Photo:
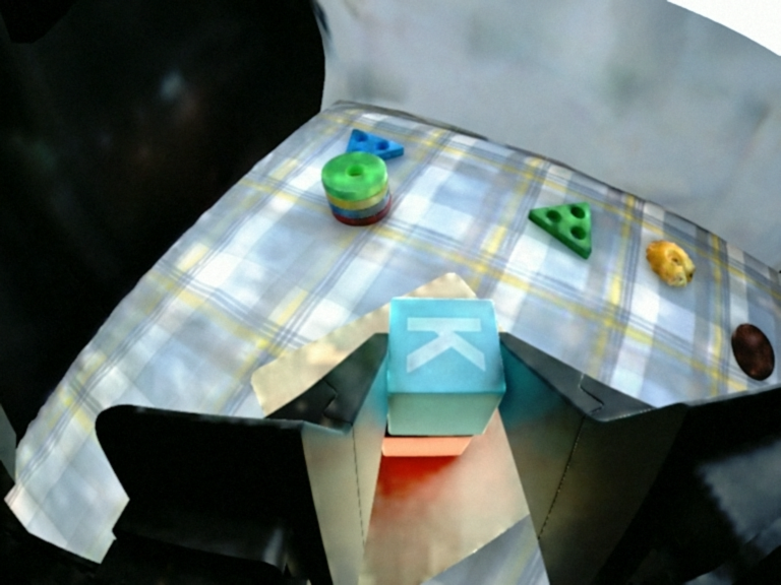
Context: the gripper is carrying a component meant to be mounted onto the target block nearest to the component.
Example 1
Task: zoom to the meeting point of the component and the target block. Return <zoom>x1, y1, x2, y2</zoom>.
<zoom>390, 300, 570, 480</zoom>
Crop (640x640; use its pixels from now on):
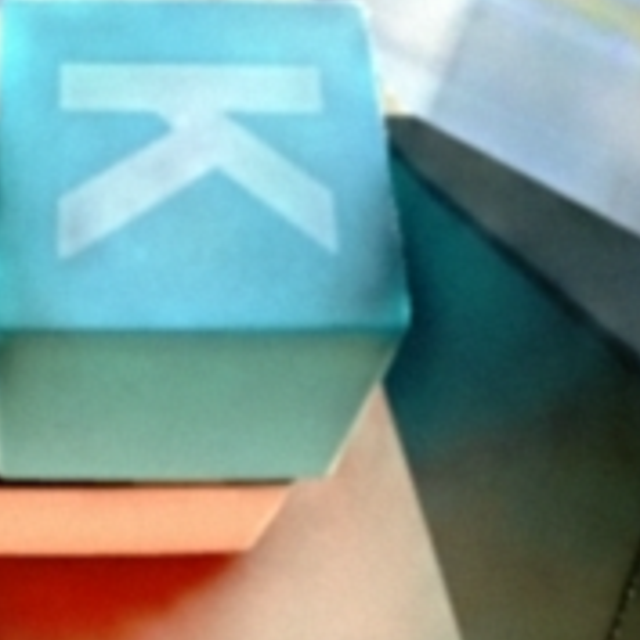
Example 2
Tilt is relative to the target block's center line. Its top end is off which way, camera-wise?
Away from the camera.
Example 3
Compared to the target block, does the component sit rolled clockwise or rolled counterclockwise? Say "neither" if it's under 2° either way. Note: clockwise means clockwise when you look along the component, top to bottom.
neither
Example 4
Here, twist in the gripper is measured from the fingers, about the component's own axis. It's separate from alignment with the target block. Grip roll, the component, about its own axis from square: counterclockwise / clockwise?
Clockwise
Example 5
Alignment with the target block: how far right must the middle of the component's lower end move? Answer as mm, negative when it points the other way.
-2.9
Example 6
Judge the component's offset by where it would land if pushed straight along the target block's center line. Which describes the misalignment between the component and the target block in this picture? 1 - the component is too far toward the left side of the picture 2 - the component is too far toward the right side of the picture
2
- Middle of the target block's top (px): (128,333)
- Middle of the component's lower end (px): (161,332)
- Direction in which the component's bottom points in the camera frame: [0.02, 0.65, 0.76]
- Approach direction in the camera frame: [0.02, 0.56, 0.83]
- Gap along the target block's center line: 1.5 mm
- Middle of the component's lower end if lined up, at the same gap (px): (129,328)
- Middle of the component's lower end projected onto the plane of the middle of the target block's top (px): (160,337)
